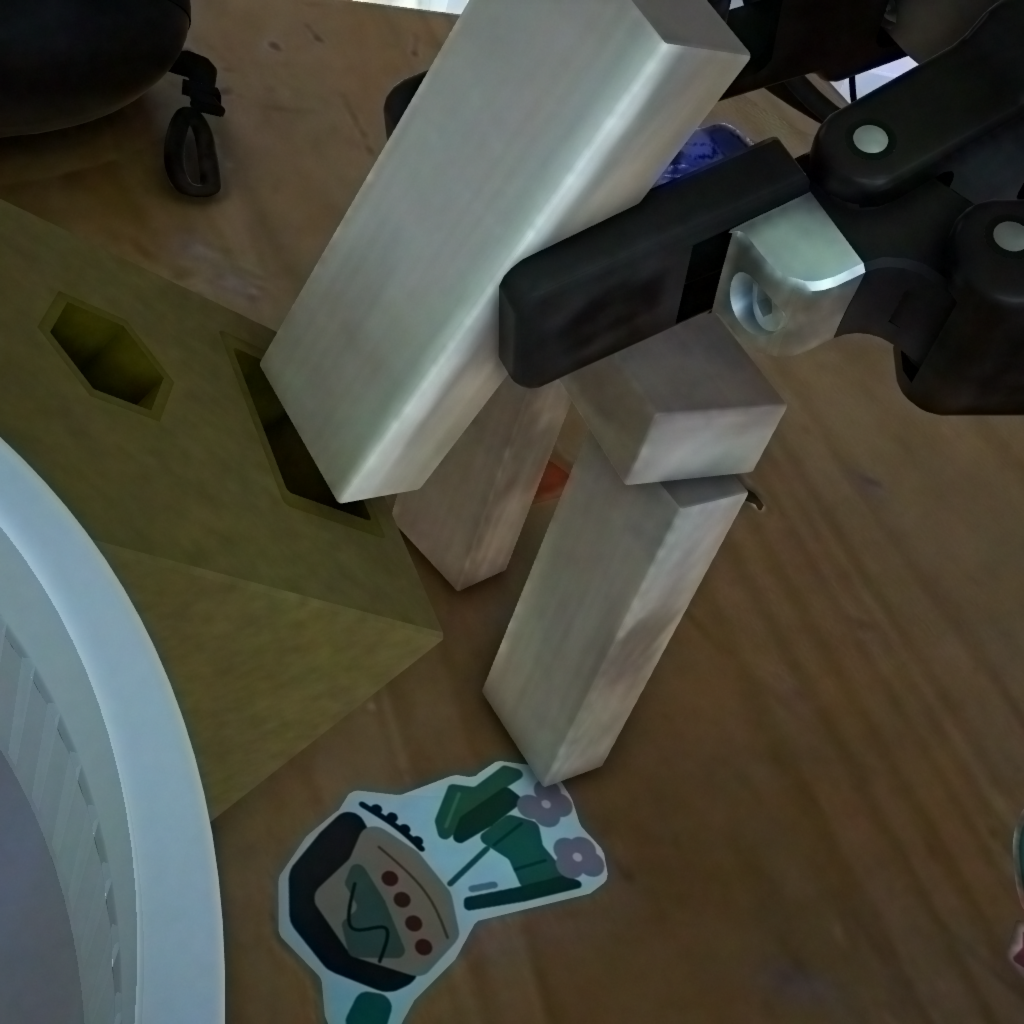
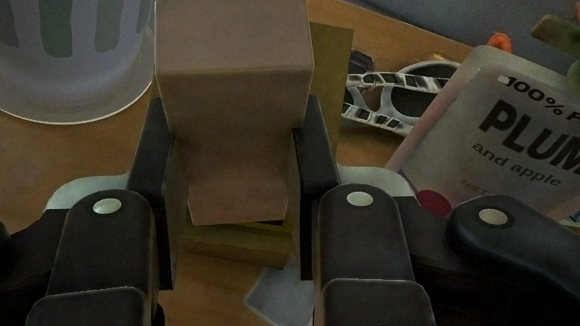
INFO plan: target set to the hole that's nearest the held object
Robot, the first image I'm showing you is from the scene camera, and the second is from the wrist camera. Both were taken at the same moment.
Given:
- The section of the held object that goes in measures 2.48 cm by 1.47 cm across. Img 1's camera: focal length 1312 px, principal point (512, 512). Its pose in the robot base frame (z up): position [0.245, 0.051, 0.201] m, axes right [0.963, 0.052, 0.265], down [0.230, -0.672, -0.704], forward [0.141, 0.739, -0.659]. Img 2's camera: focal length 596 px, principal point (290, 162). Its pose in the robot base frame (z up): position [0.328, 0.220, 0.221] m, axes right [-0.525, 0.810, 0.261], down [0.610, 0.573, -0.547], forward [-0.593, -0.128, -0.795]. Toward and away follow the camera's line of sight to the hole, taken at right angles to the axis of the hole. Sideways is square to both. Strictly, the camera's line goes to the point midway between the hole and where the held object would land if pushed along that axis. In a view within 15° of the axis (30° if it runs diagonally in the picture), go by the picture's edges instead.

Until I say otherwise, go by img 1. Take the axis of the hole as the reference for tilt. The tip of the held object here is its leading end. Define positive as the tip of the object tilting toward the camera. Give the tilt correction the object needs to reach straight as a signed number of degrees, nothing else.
18
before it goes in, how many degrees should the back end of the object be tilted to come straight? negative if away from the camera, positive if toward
-18°
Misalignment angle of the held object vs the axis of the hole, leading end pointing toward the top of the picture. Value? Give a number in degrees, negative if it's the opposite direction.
-11
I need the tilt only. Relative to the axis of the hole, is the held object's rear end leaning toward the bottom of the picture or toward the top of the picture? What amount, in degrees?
Up, 11 deg
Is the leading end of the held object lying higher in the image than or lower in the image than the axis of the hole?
Lower
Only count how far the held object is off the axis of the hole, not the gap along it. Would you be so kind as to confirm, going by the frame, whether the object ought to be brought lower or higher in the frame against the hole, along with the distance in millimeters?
Higher, 2.8 mm
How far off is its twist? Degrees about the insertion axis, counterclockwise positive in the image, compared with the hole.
+12
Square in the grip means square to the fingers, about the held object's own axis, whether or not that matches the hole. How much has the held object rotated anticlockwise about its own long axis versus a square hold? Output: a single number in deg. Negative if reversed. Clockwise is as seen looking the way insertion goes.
+2
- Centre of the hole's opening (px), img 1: (302, 433)
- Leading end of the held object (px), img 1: (339, 427)
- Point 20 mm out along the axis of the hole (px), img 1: (400, 344)
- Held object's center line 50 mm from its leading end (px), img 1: (518, 157)
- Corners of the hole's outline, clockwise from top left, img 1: (231, 346), (314, 383), (372, 521), (287, 492)
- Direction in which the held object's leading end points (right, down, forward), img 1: [-0.50, 0.58, 0.64]
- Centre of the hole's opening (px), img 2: (248, 196)
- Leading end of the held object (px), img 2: (237, 198)
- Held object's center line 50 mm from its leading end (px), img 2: (235, 109)
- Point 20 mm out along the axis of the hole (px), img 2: (250, 196)
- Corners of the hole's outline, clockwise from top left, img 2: (205, 159), (299, 174), (291, 232), (196, 218)
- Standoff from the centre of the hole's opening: 5.4 mm
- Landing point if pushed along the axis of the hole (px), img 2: (237, 197)
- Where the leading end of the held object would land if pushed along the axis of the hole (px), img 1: (312, 451)
